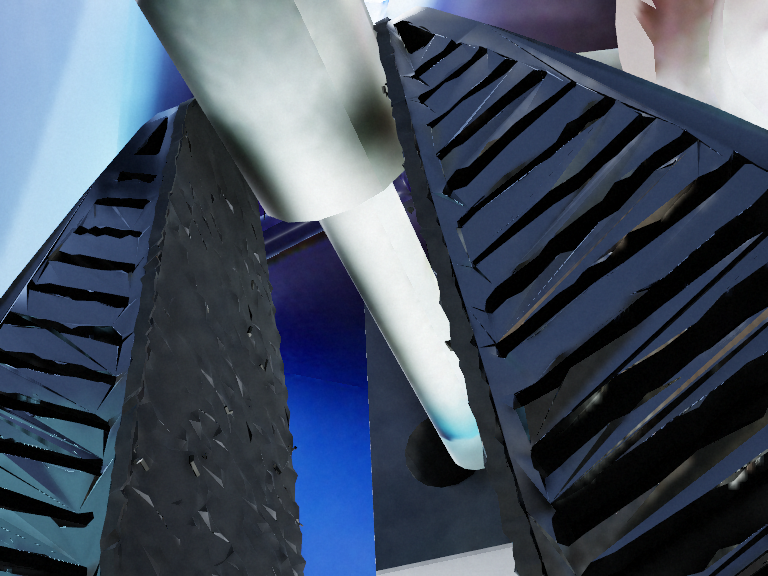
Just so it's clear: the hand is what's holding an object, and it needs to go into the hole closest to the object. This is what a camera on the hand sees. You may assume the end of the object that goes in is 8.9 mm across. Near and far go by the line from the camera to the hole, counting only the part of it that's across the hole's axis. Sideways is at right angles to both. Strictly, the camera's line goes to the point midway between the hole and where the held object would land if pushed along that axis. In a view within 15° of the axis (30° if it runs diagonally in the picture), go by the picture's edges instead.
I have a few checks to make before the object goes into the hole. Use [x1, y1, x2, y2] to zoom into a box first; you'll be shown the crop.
[340, 250, 650, 560]
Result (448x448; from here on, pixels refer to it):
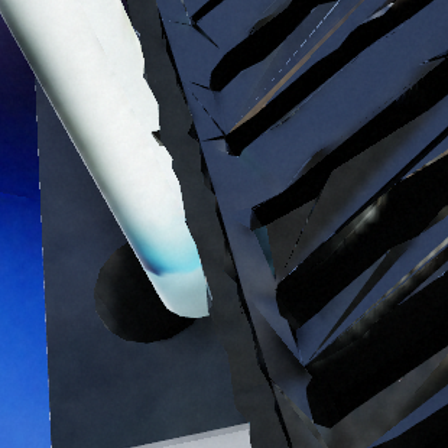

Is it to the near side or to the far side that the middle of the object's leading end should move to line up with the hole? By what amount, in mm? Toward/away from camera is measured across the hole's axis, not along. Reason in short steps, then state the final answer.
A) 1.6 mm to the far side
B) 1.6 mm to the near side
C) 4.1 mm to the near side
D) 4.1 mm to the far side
Leading end at [199, 280], hole at [151, 286]
Gap along the axis ≈ 2.7 mm
Pushed straight in, it lands at [206, 292]
Its miss has a component of 33.8 px to the near side
Scale that way ≈ 8.17 px/mm
Offset = 33.8 / 8.17 = 4.1 mm
Final answer: D

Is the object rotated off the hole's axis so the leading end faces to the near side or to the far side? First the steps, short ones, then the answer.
Leading end at [199, 280]
30 mm back along its center line: [100, 85]
If it were straight, that would be at [102, 105]
The difference has a component of 19.3 px to the far side
At about 8.61 px/mm, that's 19.3 / 8.61 = 2.2 mm
Its rear end leans asin(2.2 / 30) = 4° that way, so its leading end points to the near side
Final answer: Near side
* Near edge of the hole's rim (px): [179, 334]
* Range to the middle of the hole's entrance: 11.7 cm
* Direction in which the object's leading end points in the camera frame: [0.36, 0.69, 0.63]
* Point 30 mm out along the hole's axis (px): [48, 122]
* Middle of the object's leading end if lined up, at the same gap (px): [144, 273]
